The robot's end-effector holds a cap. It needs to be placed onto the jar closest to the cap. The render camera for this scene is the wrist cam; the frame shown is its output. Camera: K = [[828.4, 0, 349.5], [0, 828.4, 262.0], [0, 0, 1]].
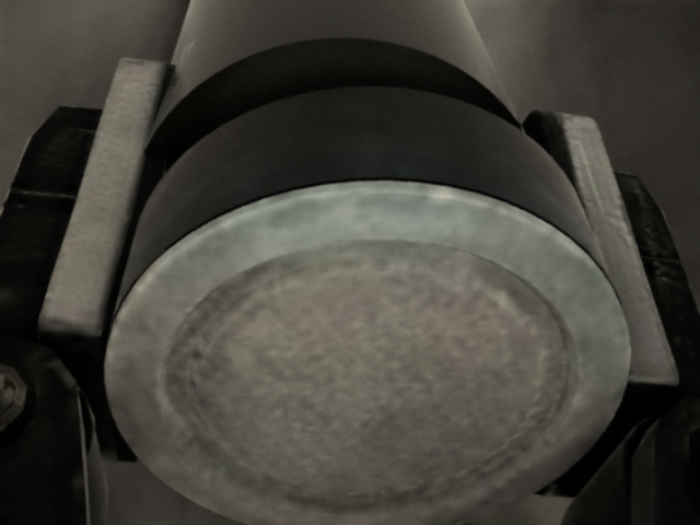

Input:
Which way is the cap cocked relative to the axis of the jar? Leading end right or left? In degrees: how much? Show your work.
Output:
Leading end at [361, 289]
10 mm back along its center line: [367, 373]
If it were straight, that would be at [369, 366]
The difference has a component of 2.1 px left
At about 12.53 px/mm, that's 2.1 / 12.53 = 0.2 mm
Its tail end leans asin(0.2 / 10) = 1° that way, so its leading end points right
So: Right, 1 degree
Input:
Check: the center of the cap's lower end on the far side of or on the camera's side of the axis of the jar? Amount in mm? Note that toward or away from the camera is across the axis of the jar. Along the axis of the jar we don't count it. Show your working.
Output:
Leading end at [361, 289], jar at [339, 236]
Gap along the axis ≈ 8.7 mm
Pushed straight on, it lands at [356, 234]
Its miss has a component of 1.1 px towards the camera
Scale that way ≈ 8.44 px/mm
Offset = 1.1 / 8.44 = 0.1 mm
So: Camera's side, 0.1 mm
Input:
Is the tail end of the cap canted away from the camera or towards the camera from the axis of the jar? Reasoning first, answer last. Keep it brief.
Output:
If it were straight, the cap would be seen about 38° from end-on
It's seen about 43° from end-on
Its tail end leans 43 - 38 = 5° away from the camera, so its leading end points towards the camera
So: Away
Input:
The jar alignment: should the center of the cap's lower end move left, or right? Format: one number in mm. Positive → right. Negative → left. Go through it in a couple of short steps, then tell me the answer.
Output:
Leading end at [361, 289], jar at [339, 236]
Gap along the axis ≈ 8.7 mm
Pushed straight on, it lands at [356, 234]
Its miss has a component of 17.6 px right
Scale that way ≈ 10.24 px/mm
Offset = 17.6 / 10.24 = 1.7 mm
So: -1.7
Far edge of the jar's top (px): [352, 385]
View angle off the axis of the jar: 35 degrees
